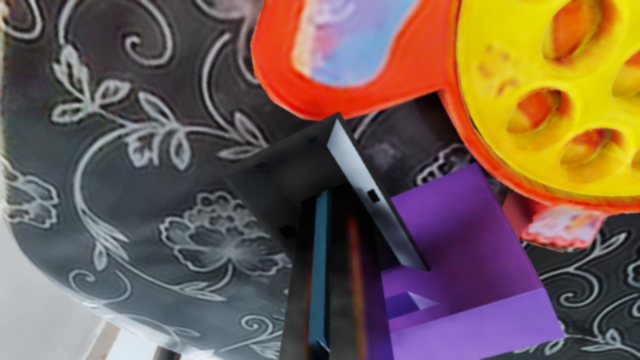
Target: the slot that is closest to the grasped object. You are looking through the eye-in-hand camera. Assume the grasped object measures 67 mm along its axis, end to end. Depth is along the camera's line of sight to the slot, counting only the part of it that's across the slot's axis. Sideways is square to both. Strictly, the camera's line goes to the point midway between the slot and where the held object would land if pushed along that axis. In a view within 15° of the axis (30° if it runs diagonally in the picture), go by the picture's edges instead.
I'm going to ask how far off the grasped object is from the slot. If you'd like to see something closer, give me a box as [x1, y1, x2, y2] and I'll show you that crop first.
[230, 40, 550, 360]
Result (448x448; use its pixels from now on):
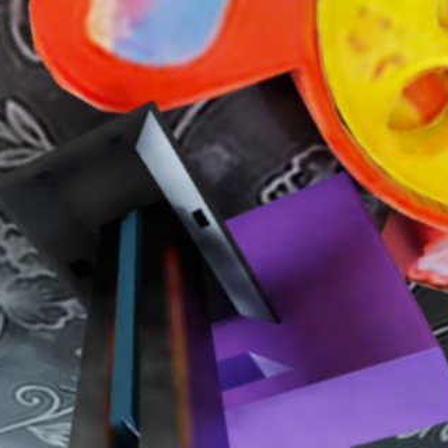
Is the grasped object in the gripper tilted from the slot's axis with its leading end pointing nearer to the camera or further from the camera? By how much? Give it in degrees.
Nearer, 1°
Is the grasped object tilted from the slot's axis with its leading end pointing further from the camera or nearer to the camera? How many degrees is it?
Nearer, 1°
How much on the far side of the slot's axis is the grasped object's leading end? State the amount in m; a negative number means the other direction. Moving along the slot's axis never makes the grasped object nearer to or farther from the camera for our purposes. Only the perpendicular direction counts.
+0.010
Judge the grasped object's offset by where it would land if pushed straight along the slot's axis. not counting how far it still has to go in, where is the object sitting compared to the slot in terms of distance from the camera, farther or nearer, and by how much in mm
farther, 10 mm
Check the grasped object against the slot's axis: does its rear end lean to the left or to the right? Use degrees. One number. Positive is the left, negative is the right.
-1
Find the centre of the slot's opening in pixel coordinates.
(209, 379)
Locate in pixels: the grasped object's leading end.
(204, 335)
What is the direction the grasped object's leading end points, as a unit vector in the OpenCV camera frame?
[0.50, 0.73, 0.46]
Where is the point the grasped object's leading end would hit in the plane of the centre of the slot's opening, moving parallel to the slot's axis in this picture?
(209, 341)
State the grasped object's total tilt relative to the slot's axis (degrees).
2°
